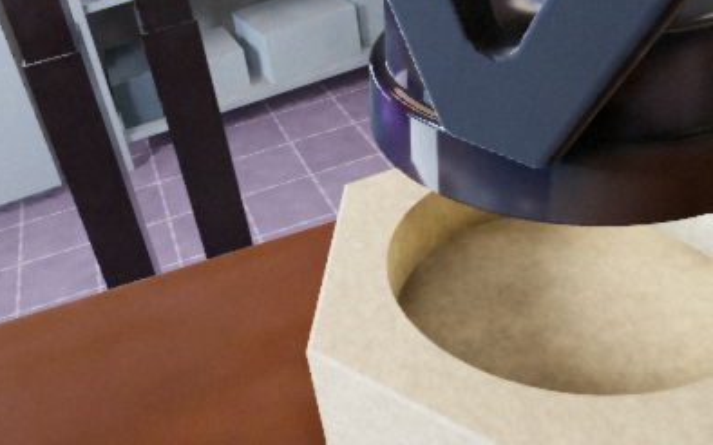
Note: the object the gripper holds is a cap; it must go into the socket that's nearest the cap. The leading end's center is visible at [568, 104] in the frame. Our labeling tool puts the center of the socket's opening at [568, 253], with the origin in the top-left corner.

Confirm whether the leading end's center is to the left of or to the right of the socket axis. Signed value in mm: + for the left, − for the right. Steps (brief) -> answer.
Leading end at [568, 104], socket at [568, 253]
Gap along the axis ≈ 29.9 mm
Pushed straight in, it lands at [567, 252]
Its miss has a component of 1.3 px to the left
Scale that way ≈ 6.12 px/mm
Offset = 1.3 / 6.12 = 0.2 mm
=> 0.2

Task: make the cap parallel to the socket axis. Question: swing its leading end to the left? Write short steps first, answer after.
Leading end at [568, 104]
10 mm back along its center line: [572, 46]
If it were straight, that would be at [569, 46]
The difference has a component of 3.5 px to the right
At about 7.18 px/mm, that's 3.5 / 7.18 = 0.5 mm
Its top leans asin(0.5 / 10) = 3° that way, so its leading end points to the left
=> No

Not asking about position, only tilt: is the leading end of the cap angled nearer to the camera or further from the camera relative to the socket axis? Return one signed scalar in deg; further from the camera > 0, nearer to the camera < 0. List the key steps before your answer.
If it were straight, the cap would be seen about 61° from end-on
It's seen about 61° from end-on
Its top leans 61 - 61 = 0°
=> 0

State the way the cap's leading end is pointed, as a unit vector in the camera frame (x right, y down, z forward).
[0.16, 0.84, 0.52]
